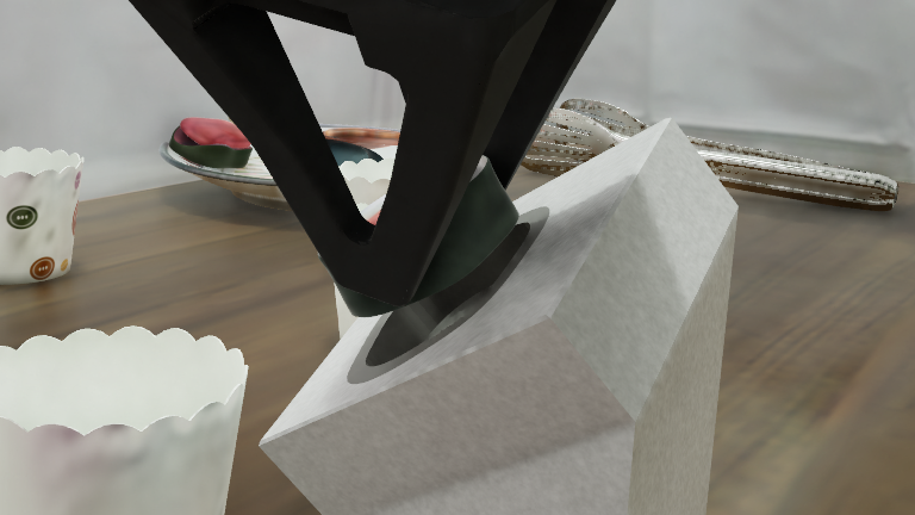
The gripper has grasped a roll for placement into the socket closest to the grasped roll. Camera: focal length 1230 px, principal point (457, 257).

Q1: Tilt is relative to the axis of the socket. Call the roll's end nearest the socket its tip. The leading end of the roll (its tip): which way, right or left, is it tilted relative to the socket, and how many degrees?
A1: Left, 10°
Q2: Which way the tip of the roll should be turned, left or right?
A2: It should be turned to the right.
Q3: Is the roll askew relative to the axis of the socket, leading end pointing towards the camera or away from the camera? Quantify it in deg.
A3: 3 deg away
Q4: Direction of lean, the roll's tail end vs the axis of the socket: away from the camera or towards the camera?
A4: Towards
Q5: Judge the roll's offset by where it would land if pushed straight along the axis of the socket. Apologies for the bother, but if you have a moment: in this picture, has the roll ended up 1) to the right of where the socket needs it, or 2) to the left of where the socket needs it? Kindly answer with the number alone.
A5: 1
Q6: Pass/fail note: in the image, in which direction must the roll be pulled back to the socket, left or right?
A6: Left
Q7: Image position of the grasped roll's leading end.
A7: (435, 265)
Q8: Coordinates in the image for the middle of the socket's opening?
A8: (445, 292)
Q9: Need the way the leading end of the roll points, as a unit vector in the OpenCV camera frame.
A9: [0.47, 0.84, 0.27]
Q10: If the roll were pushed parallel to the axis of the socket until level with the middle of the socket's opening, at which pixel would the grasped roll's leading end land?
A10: (453, 286)
